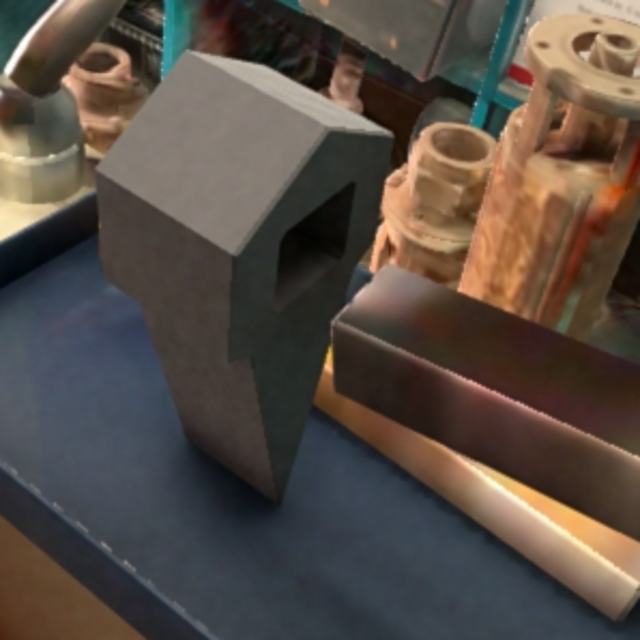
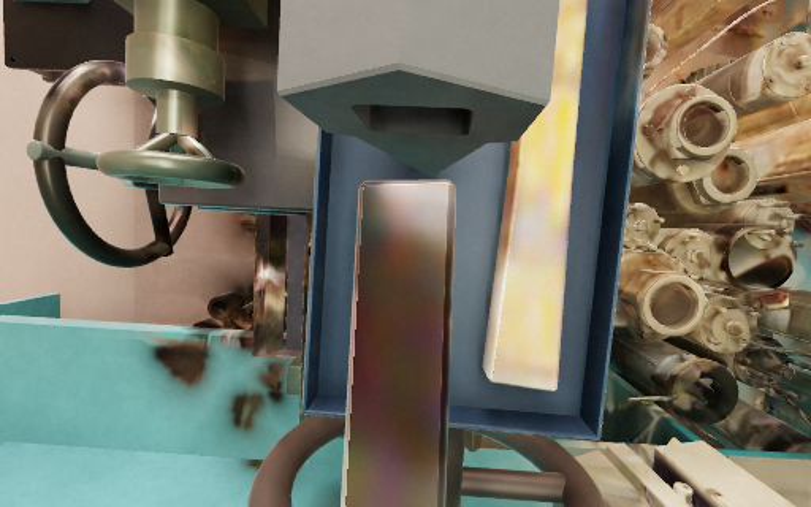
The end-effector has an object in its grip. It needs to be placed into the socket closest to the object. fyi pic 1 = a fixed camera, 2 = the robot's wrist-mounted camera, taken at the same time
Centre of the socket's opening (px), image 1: (314, 247)
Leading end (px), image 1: (357, 325)
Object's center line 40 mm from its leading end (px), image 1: (606, 439)
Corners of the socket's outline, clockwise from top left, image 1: (280, 236), (357, 176), (343, 257), (272, 317)
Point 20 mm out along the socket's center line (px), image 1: (426, 314)
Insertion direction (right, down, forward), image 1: [-0.79, -0.51, 0.35]
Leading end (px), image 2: (411, 188)
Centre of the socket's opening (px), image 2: (415, 121)
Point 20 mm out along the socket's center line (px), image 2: (406, 244)
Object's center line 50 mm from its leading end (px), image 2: (397, 463)
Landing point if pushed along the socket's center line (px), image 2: (415, 134)
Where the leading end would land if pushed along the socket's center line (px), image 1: (306, 293)
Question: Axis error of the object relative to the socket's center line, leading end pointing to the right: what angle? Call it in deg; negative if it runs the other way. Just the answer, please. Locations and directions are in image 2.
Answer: -1
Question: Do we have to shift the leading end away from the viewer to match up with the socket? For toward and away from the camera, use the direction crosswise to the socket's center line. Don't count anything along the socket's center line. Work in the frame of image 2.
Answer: No
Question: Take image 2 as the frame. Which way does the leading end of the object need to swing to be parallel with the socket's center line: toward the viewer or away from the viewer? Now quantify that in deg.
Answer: Toward, 8°
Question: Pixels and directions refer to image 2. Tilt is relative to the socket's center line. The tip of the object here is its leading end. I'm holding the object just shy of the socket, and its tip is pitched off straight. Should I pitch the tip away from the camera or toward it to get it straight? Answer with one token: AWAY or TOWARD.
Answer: TOWARD
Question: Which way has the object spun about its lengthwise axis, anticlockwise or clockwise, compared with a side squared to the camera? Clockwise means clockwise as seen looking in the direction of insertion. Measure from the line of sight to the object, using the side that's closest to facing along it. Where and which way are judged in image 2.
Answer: Anticlockwise
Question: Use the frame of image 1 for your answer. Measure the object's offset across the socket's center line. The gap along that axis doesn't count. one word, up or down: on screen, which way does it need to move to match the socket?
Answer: up
